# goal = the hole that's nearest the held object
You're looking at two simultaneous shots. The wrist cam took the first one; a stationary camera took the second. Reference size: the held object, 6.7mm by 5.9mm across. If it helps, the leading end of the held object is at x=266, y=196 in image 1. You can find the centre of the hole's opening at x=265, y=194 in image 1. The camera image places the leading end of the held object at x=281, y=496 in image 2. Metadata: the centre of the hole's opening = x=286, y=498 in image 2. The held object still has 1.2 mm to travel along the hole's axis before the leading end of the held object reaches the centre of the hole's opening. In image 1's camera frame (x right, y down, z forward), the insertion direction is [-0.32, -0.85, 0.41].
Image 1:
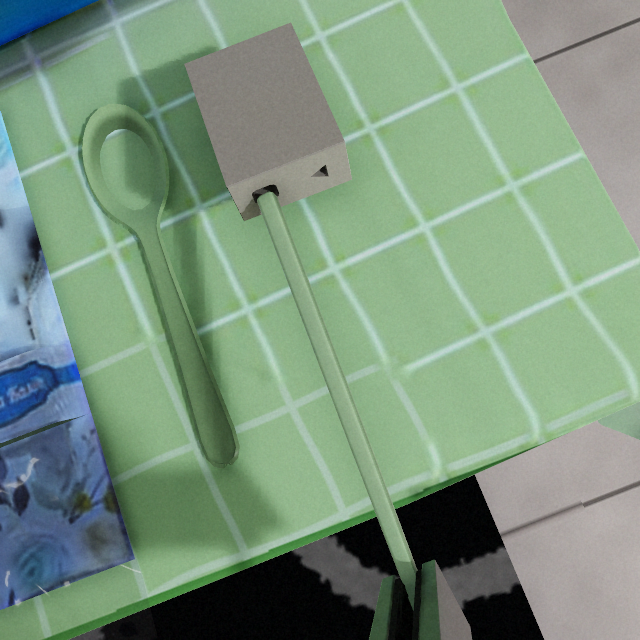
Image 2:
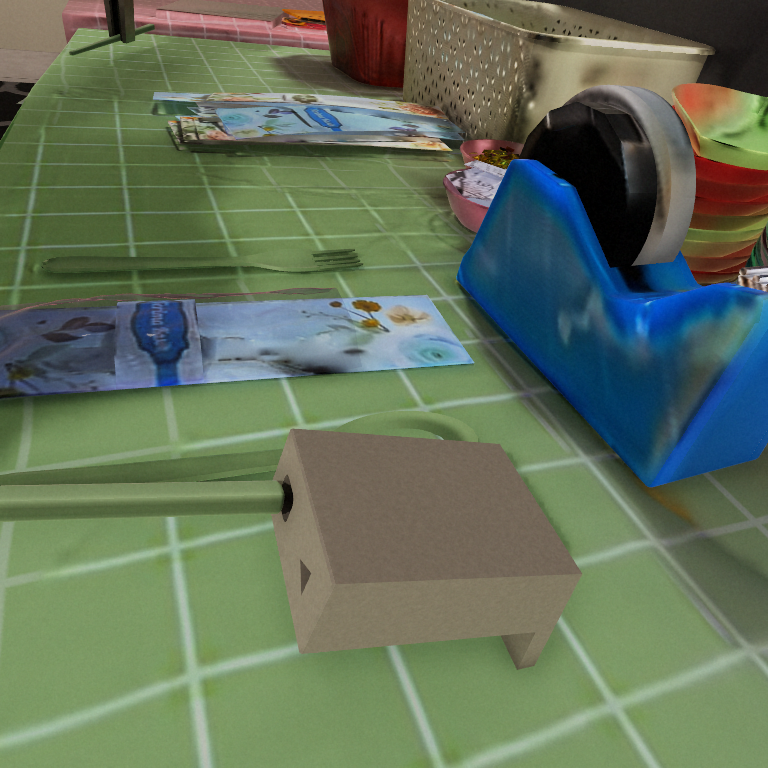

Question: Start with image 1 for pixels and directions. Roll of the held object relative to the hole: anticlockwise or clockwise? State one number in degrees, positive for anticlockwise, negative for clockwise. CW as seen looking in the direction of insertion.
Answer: +13
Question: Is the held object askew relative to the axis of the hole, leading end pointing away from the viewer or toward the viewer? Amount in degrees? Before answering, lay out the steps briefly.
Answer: If it were straight, the held object would be seen about 55° from end-on
It's seen about 58° from end-on
Its tail end leans 58 - 55 = 3° away from the viewer, so its leading end points toward the viewer
So: Toward, 3 degrees
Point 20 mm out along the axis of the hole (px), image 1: x=282, y=239
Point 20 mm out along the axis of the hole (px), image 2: x=196, y=496
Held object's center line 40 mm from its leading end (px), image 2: x=87, y=501
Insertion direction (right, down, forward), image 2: [0.89, 0.10, 0.44]
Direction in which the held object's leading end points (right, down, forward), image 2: [0.91, 0.05, 0.41]
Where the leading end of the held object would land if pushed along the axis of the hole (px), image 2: x=286, y=496
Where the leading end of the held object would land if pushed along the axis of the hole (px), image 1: x=265, y=193
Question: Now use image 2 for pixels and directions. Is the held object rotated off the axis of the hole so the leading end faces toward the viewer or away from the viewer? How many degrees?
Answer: Toward, 2 degrees
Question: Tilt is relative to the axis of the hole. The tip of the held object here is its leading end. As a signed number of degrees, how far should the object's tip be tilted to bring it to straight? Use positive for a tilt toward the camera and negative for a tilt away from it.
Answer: -2°
